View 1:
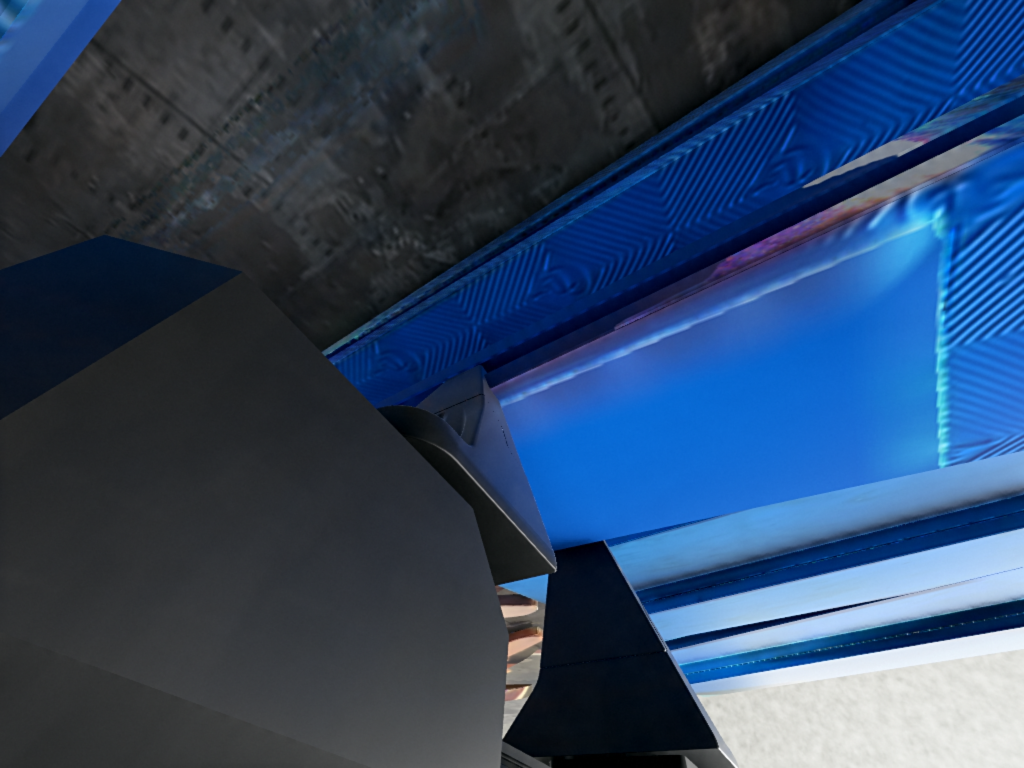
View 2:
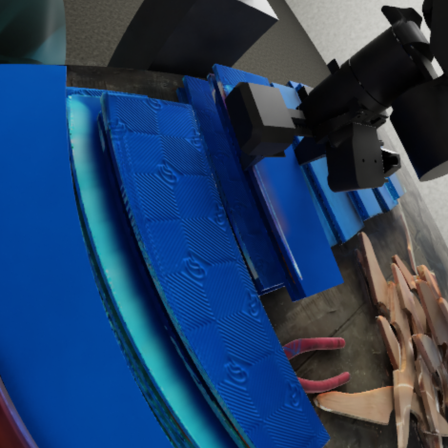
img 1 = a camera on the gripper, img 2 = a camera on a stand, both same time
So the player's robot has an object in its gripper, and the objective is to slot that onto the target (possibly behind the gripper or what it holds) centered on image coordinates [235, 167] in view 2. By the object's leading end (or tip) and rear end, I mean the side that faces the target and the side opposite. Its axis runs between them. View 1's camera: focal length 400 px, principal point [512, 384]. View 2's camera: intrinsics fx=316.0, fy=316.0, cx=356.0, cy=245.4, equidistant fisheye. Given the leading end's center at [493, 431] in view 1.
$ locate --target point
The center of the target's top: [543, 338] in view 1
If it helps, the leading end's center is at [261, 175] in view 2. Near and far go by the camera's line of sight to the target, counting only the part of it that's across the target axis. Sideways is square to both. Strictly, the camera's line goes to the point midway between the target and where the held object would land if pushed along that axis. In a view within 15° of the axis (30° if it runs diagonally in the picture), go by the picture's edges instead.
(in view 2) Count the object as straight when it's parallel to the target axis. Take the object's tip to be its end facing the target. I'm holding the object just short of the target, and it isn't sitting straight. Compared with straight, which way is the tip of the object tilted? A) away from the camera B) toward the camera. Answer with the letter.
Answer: A
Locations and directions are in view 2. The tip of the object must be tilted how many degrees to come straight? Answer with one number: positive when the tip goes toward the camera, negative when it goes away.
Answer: +7.0°
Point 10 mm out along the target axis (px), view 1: [546, 356]
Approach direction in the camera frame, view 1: [-0.03, -0.67, 0.74]
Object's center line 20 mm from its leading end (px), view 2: [271, 167]
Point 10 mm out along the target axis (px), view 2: [240, 163]
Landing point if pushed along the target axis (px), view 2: [248, 187]
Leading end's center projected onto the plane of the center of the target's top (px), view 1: [493, 383]
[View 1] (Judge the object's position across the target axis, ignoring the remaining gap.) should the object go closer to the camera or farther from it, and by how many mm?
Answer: closer to the camera, 20 mm
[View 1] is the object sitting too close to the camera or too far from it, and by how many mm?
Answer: too far from the camera, 20 mm
